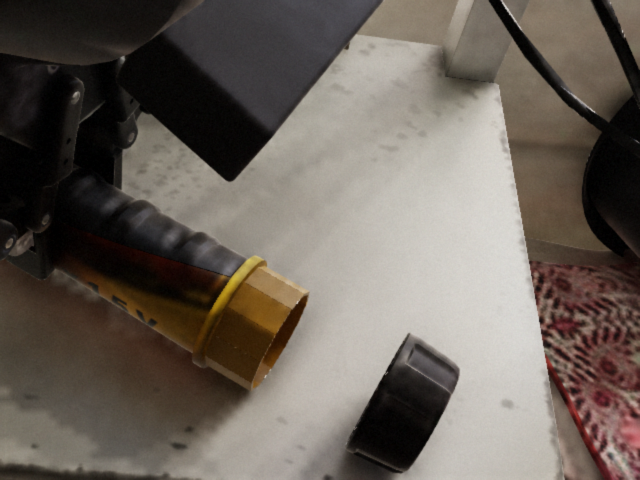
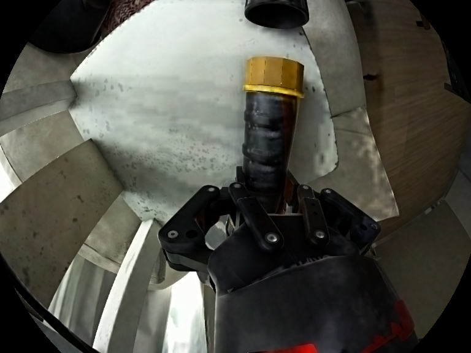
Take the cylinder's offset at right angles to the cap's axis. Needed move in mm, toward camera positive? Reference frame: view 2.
3.2 mm
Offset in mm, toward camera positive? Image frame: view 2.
-3.2 mm
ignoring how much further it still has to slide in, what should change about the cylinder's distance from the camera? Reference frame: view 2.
make it closer
